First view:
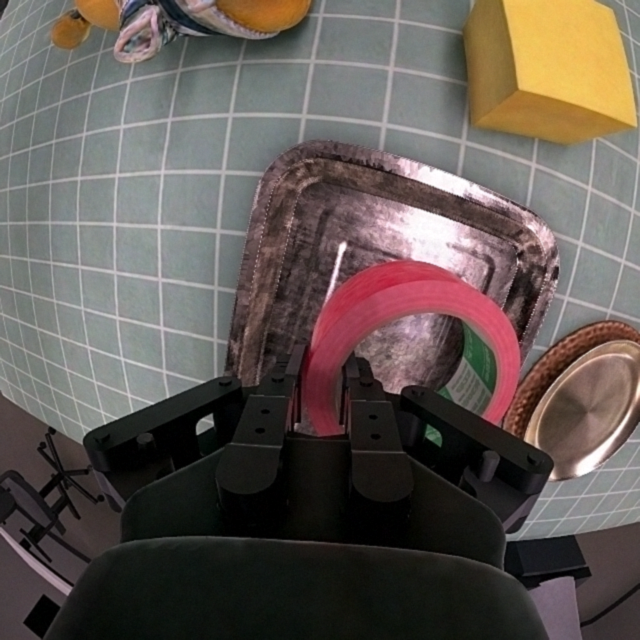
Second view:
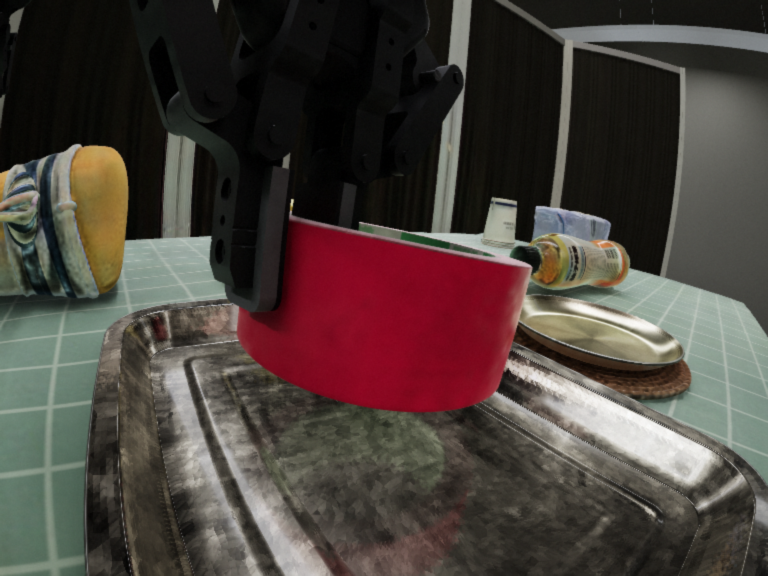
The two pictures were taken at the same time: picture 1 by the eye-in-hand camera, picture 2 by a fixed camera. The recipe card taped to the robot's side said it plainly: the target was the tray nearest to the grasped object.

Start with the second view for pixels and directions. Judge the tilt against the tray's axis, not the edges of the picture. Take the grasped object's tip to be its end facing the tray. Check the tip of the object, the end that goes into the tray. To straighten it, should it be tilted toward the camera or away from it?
Away from it

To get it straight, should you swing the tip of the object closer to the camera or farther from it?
farther

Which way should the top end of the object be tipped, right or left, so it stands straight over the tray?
It should be tipped left.

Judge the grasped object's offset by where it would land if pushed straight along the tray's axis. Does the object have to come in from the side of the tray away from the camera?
Yes

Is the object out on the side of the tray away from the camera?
Yes
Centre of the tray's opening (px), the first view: [369, 378]
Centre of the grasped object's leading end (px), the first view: [402, 351]
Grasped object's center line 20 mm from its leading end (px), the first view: [409, 368]
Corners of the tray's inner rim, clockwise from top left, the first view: [282, 150], [556, 240], [415, 513], [227, 463]
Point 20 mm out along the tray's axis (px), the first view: [368, 395]
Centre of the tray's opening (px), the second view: [386, 409]
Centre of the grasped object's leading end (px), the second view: [370, 343]
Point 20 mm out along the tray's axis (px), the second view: [393, 355]
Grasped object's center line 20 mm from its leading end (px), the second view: [380, 293]
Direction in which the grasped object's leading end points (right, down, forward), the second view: [-0.20, 0.96, 0.19]
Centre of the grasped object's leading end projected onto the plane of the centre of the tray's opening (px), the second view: [367, 368]
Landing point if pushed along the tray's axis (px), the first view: [400, 343]

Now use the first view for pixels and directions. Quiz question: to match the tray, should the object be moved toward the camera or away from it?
Away from it

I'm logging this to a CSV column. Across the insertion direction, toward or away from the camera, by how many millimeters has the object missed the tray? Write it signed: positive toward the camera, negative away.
21.6
